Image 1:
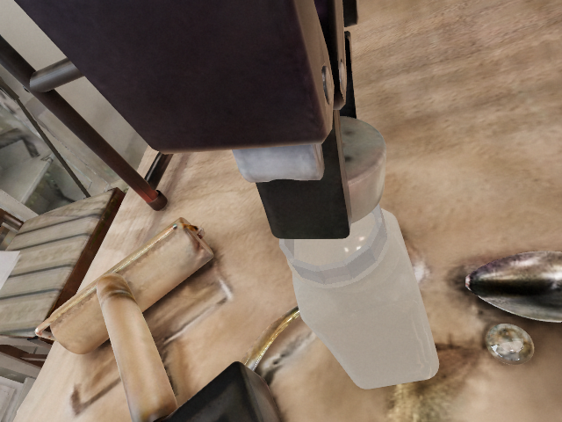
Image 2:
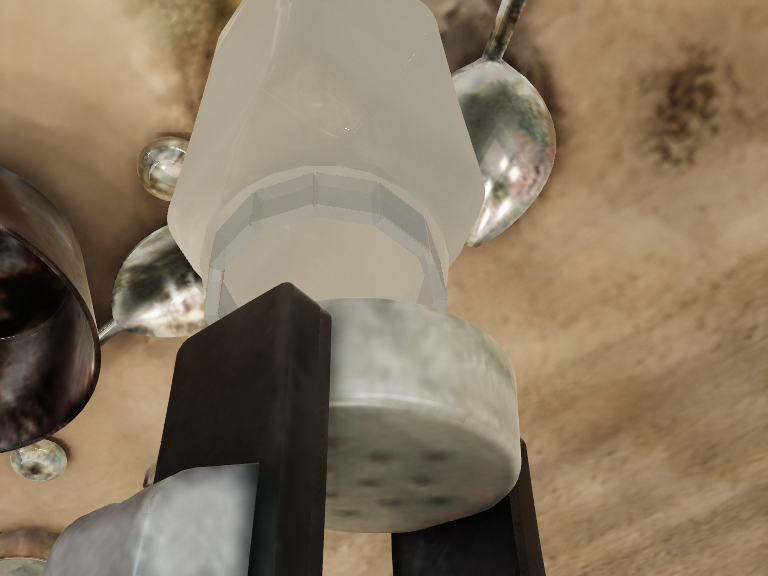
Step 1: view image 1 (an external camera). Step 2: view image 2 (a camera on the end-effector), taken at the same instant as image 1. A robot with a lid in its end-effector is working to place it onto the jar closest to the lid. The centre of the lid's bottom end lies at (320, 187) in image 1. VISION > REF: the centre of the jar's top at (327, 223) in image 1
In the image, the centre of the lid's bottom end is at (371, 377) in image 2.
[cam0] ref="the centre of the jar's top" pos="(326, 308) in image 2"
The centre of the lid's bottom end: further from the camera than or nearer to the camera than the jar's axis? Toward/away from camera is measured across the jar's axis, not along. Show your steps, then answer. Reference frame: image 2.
Image 2: leading end at (371, 377), jar at (326, 308)
Image 1: leading end at (320, 187), jar at (327, 223)
Let g be the gap along the axis, d the offset away from image 2's camera, and s the offset to the right in image 2
s ≈ 6.3 mm
In image 2 it looks 9.9 mm out along the axis: 0.63 g + 0.78 d - 0.03 s = 9.9
In image 1 it looks 3.8 mm across the axis (right is positive): 0.92 d - 0.39 s = 3.8
Solving: g = 7.6 mm, d = 6.8 mm
=> further

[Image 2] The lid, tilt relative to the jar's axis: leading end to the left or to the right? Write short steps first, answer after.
Leading end at (371, 377)
10 mm back along its center line: (368, 440)
If it were straight, that would be at (374, 429)
The difference has a component of 6.3 px to the left
At about 7.4 px/mm, that's 6.3 / 7.4 = 0.9 mm
Its tail end leans asin(0.9 / 10) = 5° that way, so its leading end points to the right
=> right

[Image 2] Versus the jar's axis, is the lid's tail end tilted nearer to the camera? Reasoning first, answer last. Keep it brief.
Leading end at (371, 377)
10 mm back along its center line: (368, 440)
If it were straight, that would be at (374, 429)
The difference has a component of 12.9 px further from the camera
At about 5.03 px/mm, that's 12.9 / 5.03 = 2.6 mm
Its tail end leans asin(2.6 / 10) = 15° that way, so its leading end points nearer to the camera
=> no
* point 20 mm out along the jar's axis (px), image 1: (305, 183)
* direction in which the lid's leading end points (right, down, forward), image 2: [0.04, -0.79, 0.61]
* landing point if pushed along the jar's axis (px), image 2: (369, 341)
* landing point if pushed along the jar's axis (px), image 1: (328, 202)
